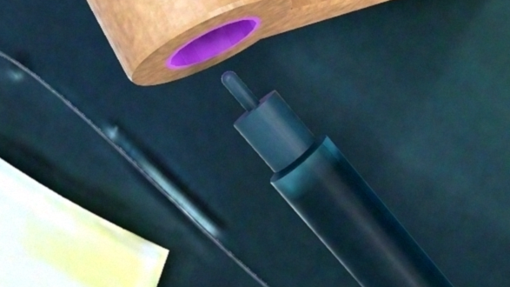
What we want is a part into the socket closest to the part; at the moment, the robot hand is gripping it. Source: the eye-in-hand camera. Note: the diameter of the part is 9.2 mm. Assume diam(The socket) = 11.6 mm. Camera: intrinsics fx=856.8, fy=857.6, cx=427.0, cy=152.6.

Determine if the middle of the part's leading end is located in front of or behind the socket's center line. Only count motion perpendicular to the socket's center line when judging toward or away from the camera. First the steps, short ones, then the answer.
Leading end at [224, 72], socket at [213, 43]
Gap along the axis ≈ 4.3 mm
Pushed straight in, it lands at [207, 41]
Its miss has a component of 4.0 px toward the viewer
Scale that way ≈ 2.04 px/mm
Offset = 4.0 / 2.04 = 2.0 mm
Answer: in front
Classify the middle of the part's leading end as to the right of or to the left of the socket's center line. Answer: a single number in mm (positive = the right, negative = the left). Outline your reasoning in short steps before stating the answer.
Leading end at [224, 72], socket at [213, 43]
Gap along the axis ≈ 4.3 mm
Pushed straight in, it lands at [207, 41]
Its miss has a component of 4.9 px to the left
Scale that way ≈ 8.2 px/mm
Offset = 4.9 / 8.2 = 0.6 mm
Answer: -0.6
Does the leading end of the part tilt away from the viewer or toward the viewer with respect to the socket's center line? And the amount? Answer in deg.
14 degrees toward
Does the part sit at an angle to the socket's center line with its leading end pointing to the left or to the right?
left
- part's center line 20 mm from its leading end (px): [328, 193]
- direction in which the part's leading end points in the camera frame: [-0.61, -0.75, -0.26]
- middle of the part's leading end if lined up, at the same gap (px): [230, 73]
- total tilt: 19 degrees
